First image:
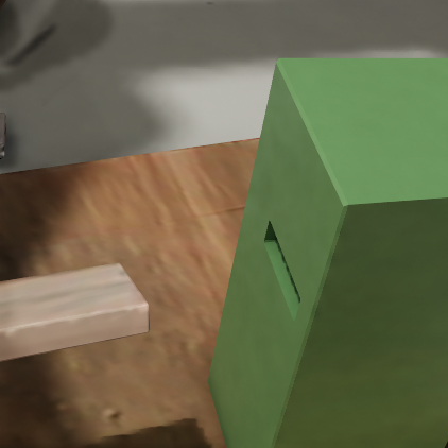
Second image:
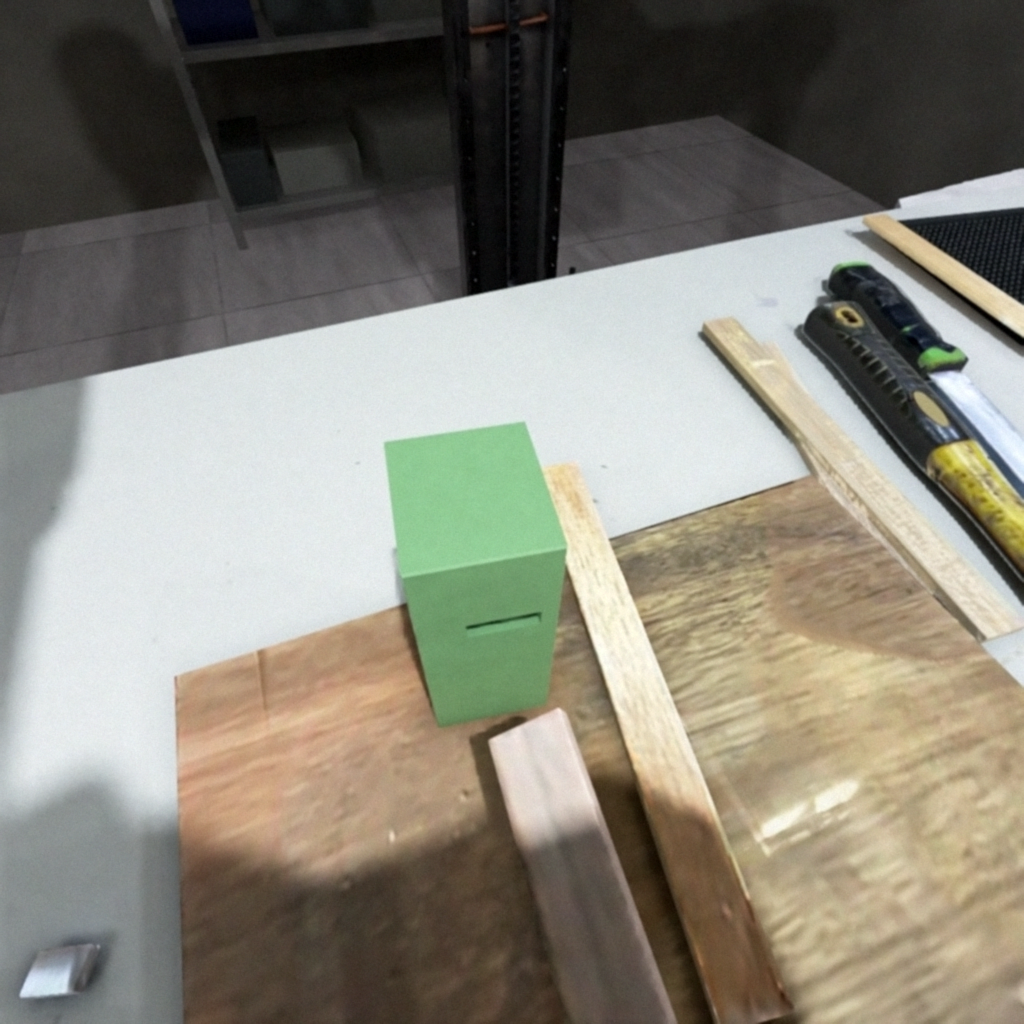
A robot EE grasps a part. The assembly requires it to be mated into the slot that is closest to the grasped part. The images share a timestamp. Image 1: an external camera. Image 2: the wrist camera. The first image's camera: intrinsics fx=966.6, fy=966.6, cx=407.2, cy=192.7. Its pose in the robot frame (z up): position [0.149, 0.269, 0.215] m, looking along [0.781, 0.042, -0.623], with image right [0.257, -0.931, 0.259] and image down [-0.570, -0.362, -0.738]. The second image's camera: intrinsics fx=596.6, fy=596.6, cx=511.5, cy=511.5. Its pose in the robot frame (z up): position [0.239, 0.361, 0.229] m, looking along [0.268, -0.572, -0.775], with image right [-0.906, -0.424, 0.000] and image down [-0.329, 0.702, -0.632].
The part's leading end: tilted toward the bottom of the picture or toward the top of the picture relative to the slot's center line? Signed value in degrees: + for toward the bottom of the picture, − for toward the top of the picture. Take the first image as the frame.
-4

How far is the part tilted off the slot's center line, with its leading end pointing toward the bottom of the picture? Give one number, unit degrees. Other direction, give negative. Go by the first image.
-4

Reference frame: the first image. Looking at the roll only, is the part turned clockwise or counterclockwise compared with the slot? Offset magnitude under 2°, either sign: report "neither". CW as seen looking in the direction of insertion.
counterclockwise

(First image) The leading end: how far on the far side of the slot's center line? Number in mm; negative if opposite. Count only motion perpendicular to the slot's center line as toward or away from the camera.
2.3

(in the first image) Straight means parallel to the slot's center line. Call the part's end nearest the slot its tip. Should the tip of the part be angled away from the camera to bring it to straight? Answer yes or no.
no

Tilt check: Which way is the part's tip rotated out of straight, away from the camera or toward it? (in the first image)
The tip is rotated 2° away from the camera.

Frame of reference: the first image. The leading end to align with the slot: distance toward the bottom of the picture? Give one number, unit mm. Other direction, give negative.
-2.0

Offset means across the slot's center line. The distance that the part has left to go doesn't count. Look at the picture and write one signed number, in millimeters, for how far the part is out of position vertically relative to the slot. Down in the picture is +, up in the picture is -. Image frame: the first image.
+2.0 mm
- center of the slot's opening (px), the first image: (281, 269)
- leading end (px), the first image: (134, 295)
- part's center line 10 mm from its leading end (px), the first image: (75, 306)
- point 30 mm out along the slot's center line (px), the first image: (113, 286)
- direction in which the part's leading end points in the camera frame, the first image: [0.87, -0.13, 0.48]
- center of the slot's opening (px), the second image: (504, 624)
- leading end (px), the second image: (526, 725)
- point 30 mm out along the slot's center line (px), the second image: (531, 737)
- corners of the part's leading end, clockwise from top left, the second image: (486, 739), (558, 706), (566, 711), (496, 743)
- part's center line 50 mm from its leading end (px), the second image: (605, 977)
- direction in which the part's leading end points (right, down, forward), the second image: [-0.29, -0.76, 0.59]
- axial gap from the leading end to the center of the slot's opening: 26.1 mm
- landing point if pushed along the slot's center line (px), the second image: (504, 630)
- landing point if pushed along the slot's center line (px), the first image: (278, 280)
